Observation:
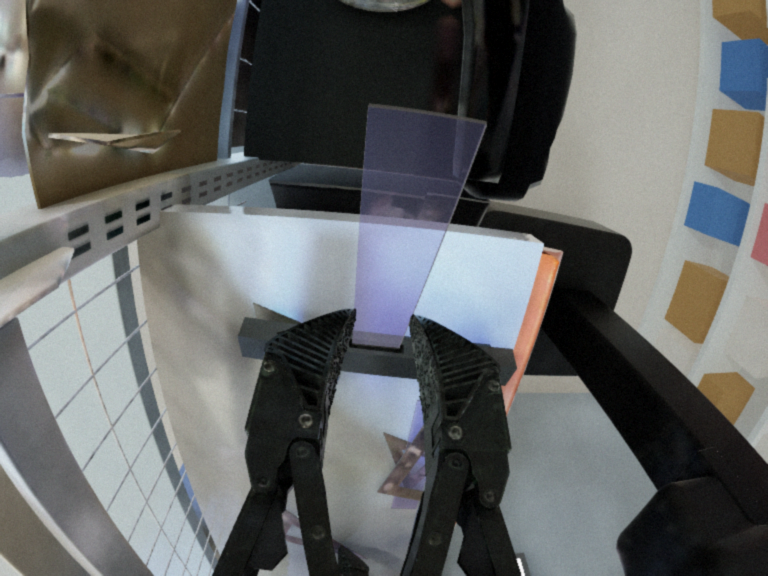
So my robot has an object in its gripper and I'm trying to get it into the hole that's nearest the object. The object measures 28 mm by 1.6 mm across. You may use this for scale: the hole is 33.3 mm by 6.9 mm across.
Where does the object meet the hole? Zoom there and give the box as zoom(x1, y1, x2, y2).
zoom(270, 200, 480, 410)
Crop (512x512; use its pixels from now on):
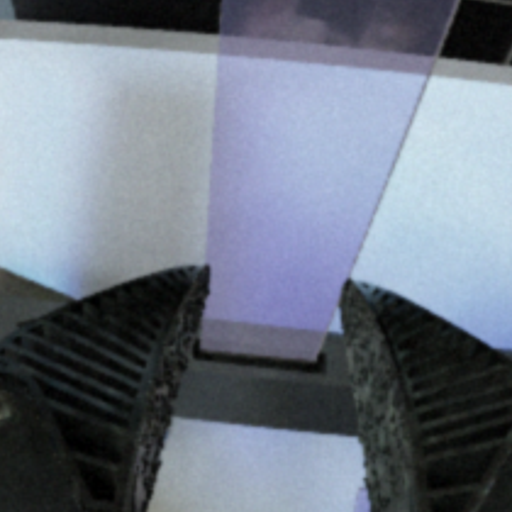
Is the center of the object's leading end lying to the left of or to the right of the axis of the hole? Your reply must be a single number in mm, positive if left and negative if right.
+1
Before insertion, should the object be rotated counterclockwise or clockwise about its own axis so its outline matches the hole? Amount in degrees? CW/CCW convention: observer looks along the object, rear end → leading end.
0°
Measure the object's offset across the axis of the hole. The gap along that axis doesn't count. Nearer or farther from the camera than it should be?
nearer
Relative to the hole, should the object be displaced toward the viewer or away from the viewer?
Away from the viewer
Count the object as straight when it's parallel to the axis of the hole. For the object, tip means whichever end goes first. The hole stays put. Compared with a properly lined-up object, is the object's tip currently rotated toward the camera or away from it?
The tip is rotated 19° away from the camera.
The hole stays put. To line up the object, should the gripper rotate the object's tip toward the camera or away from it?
Rotate the tip 19° toward the camera.
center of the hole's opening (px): (259, 356)
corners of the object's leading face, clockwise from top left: (200, 345), (314, 357), (314, 363), (200, 352)
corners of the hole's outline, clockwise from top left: (194, 337), (325, 352), (325, 374), (191, 359)
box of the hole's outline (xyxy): [191, 337, 325, 374]
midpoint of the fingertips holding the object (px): (278, 258)
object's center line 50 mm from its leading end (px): (277, 270)
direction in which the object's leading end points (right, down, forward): [-0.10, 0.47, 0.88]
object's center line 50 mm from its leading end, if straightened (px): (287, 204)
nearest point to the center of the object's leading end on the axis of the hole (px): (260, 350)
